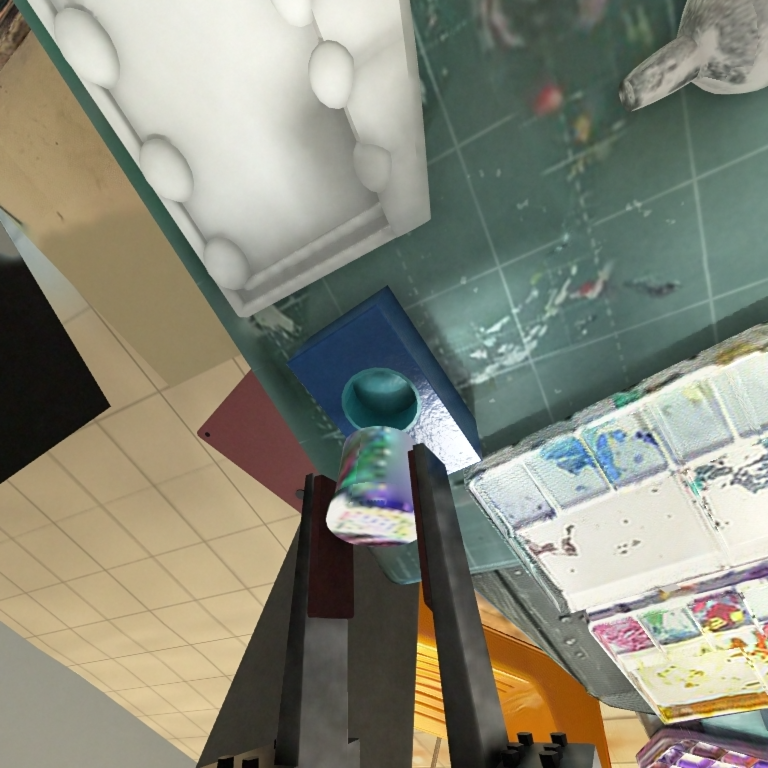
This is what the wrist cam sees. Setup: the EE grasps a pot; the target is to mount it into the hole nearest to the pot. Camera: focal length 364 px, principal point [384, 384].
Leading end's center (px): [380, 449]
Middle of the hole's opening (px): [380, 404]
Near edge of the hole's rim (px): [388, 372]
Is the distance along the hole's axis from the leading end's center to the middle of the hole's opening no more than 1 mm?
No
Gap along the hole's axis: 2.22 cm
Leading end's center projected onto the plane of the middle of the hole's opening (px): [387, 418]
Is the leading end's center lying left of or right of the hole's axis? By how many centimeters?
Right, 0.41 cm
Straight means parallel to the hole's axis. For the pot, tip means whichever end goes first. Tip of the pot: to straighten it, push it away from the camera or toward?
Away
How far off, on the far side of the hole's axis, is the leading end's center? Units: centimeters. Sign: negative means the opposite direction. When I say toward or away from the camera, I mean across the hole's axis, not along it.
0.63
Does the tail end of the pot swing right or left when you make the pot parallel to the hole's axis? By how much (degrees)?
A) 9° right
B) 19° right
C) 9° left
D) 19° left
C
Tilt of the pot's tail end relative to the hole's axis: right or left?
Right
